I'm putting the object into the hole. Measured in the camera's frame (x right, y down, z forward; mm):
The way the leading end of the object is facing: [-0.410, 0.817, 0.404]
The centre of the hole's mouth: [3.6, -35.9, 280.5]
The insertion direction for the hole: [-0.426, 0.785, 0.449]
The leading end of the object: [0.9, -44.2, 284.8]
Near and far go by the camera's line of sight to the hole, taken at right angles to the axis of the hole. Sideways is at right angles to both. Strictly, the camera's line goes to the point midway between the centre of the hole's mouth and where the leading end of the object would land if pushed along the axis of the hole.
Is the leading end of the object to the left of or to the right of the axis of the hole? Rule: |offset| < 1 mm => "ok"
left
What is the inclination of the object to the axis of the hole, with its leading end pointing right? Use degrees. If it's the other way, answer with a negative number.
+1.5
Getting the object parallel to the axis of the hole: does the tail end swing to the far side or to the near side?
near side
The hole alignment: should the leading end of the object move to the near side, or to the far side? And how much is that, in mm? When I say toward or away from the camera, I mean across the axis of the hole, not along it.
6.9 mm to the near side
